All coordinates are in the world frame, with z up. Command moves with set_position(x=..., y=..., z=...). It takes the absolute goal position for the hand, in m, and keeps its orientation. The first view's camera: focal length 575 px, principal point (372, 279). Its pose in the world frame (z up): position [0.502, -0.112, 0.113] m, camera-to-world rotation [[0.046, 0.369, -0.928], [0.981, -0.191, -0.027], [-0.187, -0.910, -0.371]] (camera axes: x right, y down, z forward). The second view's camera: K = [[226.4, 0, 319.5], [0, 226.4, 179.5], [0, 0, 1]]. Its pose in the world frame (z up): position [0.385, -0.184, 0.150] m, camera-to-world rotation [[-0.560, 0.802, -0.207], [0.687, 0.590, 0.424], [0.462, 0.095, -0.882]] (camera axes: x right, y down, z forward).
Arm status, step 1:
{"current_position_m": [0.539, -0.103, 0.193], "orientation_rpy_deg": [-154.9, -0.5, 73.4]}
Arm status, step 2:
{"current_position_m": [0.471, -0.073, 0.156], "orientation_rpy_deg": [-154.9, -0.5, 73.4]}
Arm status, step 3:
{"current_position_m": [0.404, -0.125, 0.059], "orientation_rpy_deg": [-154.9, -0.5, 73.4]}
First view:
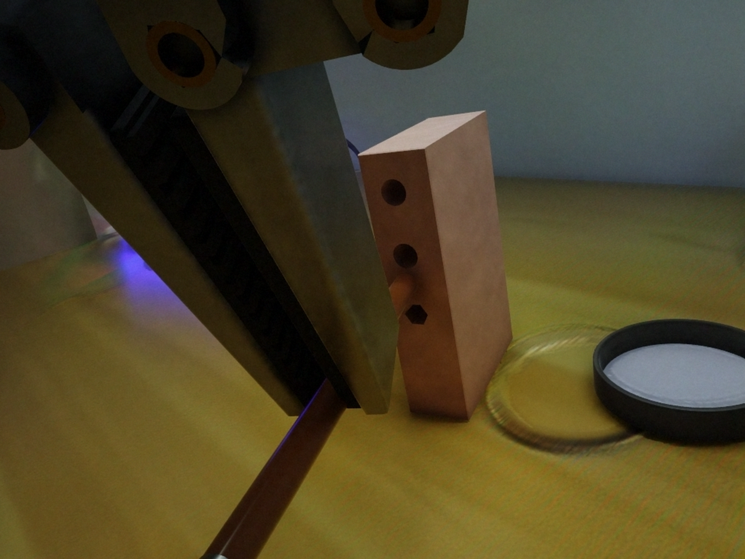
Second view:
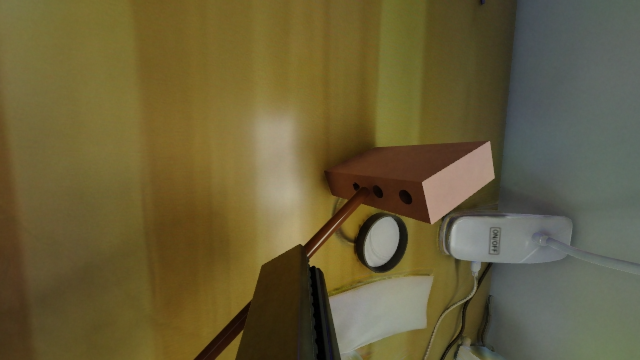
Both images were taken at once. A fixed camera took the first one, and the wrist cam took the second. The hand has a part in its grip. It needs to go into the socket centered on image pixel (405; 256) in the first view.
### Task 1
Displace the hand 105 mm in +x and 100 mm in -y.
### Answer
set_position(x=0.509, y=-0.225, z=0.059)

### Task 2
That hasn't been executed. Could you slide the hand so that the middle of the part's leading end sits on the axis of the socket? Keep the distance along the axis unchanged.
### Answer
set_position(x=0.404, y=-0.125, z=0.067)

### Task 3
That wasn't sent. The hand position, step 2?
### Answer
[0.471, -0.073, 0.156]
